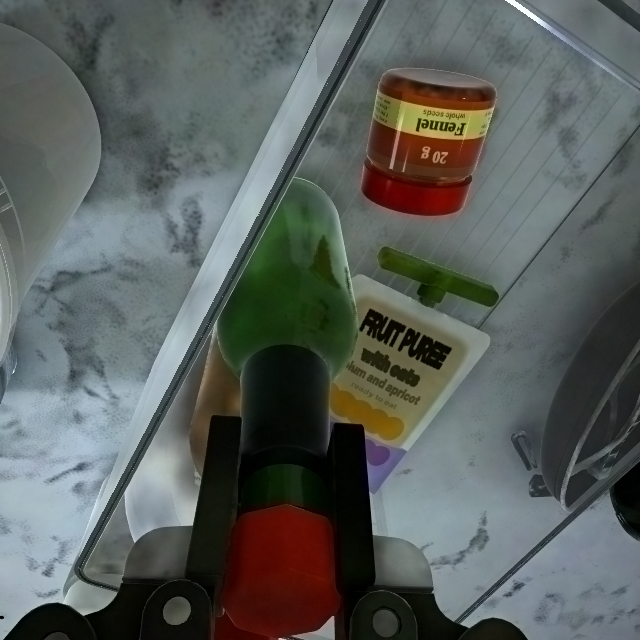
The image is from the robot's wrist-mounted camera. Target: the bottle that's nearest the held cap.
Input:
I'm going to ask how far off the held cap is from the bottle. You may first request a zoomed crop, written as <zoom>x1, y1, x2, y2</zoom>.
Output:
<zoom>180, 450, 370, 640</zoom>
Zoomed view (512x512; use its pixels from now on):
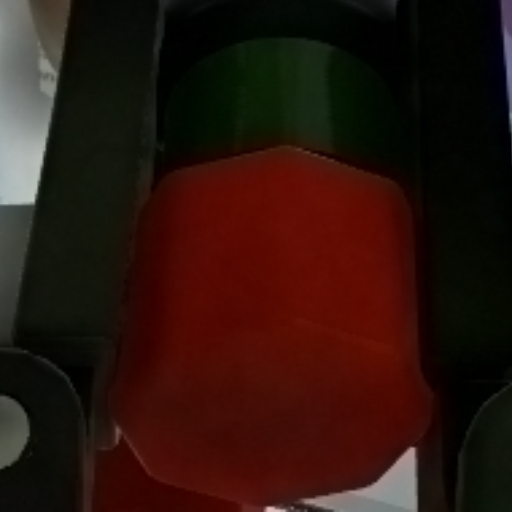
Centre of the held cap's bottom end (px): [274, 248]
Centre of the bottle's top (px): [279, 232]
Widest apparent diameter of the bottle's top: 246 px
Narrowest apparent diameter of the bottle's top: 163 px
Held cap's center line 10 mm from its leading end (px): [272, 364]
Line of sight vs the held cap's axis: 53°
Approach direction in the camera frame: [-0.04, -0.52, 0.85]
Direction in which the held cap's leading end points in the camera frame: [-0.03, -0.54, 0.84]
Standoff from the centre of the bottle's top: 2.9 mm
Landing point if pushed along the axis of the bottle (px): [275, 218]
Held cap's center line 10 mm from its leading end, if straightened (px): [272, 362]
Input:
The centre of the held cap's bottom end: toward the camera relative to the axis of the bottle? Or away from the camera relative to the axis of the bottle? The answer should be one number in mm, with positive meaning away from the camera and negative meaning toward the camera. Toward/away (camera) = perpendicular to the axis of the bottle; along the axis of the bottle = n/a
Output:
-1.7
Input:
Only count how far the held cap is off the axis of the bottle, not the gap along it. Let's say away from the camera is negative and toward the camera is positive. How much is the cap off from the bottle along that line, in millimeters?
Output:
+1.7 mm
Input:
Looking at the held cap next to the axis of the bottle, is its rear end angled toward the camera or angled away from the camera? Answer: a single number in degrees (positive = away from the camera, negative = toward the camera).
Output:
1
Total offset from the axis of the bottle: 1.7 mm
